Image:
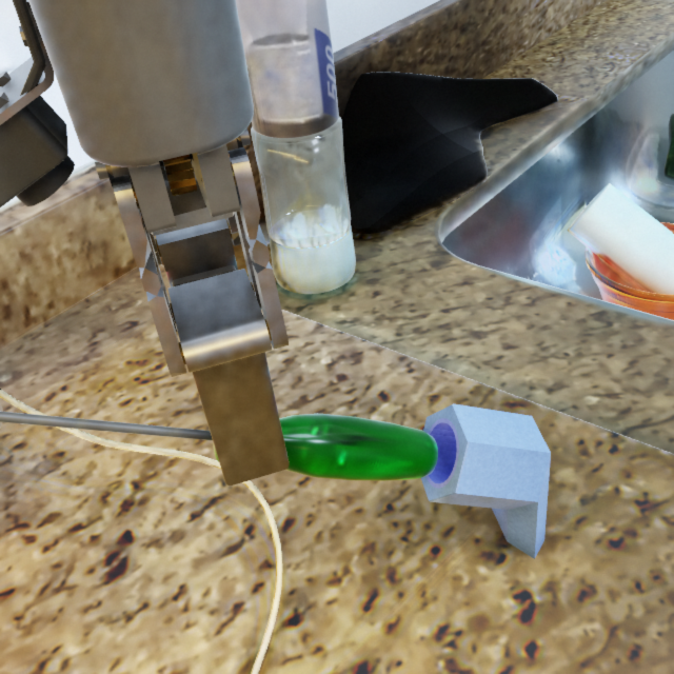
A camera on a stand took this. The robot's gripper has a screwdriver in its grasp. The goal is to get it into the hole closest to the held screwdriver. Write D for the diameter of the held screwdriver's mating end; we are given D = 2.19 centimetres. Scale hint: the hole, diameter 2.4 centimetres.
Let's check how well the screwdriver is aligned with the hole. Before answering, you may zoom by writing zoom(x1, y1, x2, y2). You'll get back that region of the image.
zoom(240, 310, 510, 580)
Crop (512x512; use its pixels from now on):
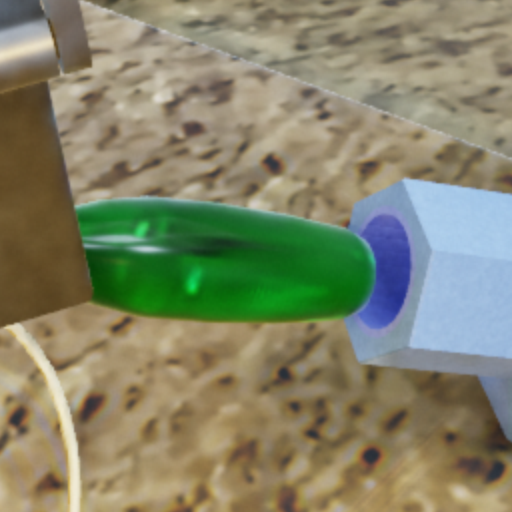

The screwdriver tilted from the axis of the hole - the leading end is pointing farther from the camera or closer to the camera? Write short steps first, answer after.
If it were straight, the screwdriver would be seen about 61° from end-on
It's seen about 55° from end-on
Its back end leans 61 - 55 = 6° closer to the camera, so its leading end points farther from the camera
So: farther

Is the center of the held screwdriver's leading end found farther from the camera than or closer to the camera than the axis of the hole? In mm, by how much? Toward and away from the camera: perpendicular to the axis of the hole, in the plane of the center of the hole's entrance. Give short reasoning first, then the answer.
Leading end at (359, 275), hole at (380, 271)
Gap along the axis ≈ 6.3 mm
Pushed straight in, it lands at (386, 279)
Its miss has a component of 7.3 px closer to the camera
Scale that way ≈ 2.46 px/mm
Offset = 7.3 / 2.46 = 3.0 mm
So: 3.0 mm closer

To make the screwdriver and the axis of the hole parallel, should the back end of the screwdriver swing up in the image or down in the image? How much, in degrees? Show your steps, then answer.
Leading end at (359, 275)
50 mm back along its center line: (143, 255)
If it were straight, that would be at (134, 247)
The difference has a component of 6.9 px down in the image
At about 5.24 px/mm, that's 6.9 / 5.24 = 1.3 mm
Its back end leans asin(1.3 / 50) = 1° that way, so its leading end points up in the image
So: 1° up
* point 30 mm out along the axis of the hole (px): (251, 254)
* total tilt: 5°
